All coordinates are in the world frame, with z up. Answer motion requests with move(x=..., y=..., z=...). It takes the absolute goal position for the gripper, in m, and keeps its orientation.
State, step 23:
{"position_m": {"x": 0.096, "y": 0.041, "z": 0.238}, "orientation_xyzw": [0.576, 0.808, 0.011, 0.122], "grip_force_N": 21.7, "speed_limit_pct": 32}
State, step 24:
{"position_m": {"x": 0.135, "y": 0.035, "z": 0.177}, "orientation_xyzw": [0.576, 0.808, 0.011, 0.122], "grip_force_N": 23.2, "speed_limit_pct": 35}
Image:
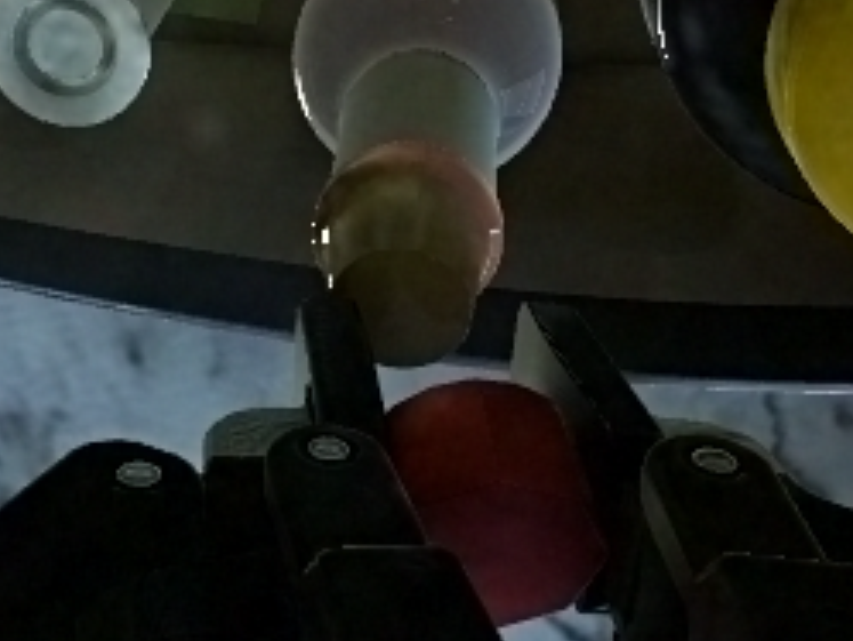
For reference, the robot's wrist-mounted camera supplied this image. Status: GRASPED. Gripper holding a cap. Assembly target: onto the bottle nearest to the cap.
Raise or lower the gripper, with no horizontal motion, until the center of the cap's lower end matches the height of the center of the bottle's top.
move(x=0.135, y=0.035, z=0.154)
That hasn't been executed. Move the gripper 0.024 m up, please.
move(x=0.135, y=0.035, z=0.201)
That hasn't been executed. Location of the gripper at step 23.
{"x": 0.096, "y": 0.041, "z": 0.238}
